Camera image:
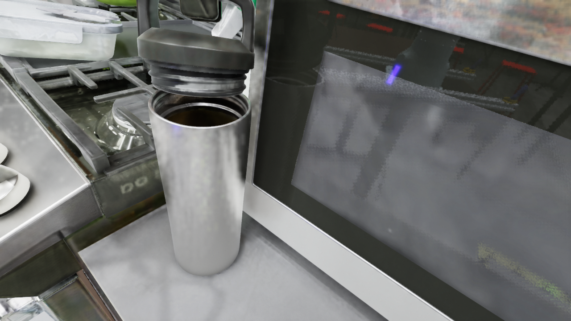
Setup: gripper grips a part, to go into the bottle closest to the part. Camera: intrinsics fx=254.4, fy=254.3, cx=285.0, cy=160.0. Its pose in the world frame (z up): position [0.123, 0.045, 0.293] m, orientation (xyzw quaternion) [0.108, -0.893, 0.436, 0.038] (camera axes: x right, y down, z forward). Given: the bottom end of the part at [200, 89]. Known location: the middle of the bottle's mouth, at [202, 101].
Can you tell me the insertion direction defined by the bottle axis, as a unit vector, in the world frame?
[0.00, 0.00, -1.00]

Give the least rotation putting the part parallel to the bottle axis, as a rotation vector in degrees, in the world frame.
[-14, -4, 0]

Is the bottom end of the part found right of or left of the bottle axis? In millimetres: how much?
left, 1 mm

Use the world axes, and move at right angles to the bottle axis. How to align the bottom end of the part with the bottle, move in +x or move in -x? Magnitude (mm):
-x, 1 mm

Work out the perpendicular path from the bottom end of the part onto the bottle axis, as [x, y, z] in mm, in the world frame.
[-1.1, 0.2, 0.0]

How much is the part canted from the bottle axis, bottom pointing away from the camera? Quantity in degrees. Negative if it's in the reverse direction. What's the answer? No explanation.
-14.5

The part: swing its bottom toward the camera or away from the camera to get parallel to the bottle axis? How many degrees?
away, 14.5 degrees

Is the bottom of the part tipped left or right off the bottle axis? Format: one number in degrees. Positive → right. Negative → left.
-1.9

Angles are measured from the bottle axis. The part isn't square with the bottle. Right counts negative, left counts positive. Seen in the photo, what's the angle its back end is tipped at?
-1.9°

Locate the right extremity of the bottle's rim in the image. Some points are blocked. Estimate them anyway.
[248, 102]

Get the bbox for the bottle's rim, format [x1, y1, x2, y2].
[151, 82, 248, 126]

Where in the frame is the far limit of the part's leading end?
[199, 82]

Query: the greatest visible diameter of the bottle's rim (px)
98 px

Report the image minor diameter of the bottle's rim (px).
44 px

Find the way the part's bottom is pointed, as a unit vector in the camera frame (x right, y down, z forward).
[-0.12, 0.91, 0.41]

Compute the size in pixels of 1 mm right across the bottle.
1.4

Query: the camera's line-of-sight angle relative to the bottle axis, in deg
62.8 degrees

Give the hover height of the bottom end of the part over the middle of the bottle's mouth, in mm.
10 mm

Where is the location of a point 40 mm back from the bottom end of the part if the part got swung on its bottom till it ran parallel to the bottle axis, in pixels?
[197, 30]

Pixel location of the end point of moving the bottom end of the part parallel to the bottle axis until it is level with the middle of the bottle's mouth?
[200, 101]
